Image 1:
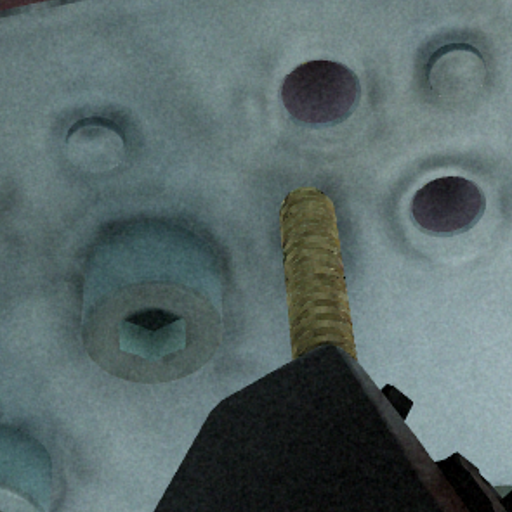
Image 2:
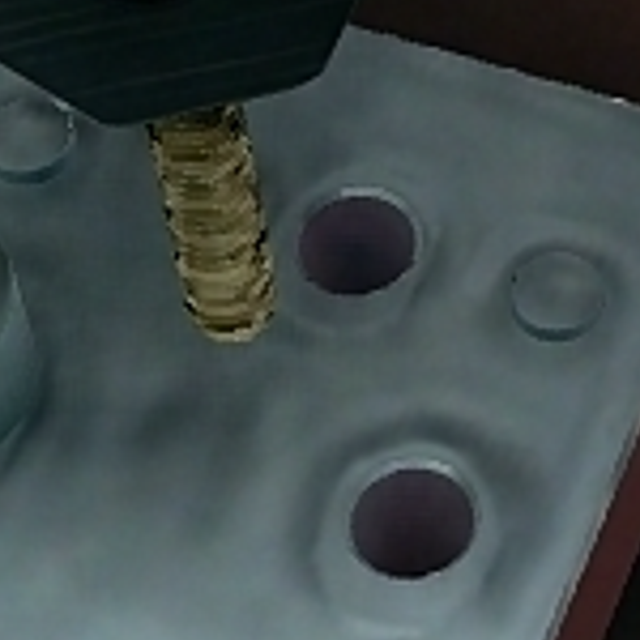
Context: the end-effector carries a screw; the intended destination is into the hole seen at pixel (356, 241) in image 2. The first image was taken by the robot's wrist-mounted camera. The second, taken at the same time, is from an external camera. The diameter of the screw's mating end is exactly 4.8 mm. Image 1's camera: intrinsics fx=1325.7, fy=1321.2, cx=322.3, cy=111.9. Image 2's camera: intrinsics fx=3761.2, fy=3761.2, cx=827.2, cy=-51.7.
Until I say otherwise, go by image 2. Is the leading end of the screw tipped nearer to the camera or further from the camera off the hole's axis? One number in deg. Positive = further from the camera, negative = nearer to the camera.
-2
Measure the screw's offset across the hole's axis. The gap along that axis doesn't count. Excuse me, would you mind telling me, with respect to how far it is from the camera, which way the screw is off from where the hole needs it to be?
Too near the camera
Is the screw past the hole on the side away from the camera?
No
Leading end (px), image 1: [306, 202]
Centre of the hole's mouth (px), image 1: [319, 94]
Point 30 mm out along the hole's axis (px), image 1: [363, 333]
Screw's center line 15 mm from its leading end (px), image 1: [320, 314]
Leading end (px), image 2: [236, 316]
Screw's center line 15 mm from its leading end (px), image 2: [203, 151]
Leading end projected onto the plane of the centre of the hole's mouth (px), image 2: [243, 351]
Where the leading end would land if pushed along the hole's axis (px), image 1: [302, 178]
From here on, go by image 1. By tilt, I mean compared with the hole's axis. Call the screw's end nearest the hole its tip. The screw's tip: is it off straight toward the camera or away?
Away, by 2°.
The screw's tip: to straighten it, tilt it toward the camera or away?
Toward, by 2°.
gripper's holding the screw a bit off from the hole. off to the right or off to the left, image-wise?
to the left
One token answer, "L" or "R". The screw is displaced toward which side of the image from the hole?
L
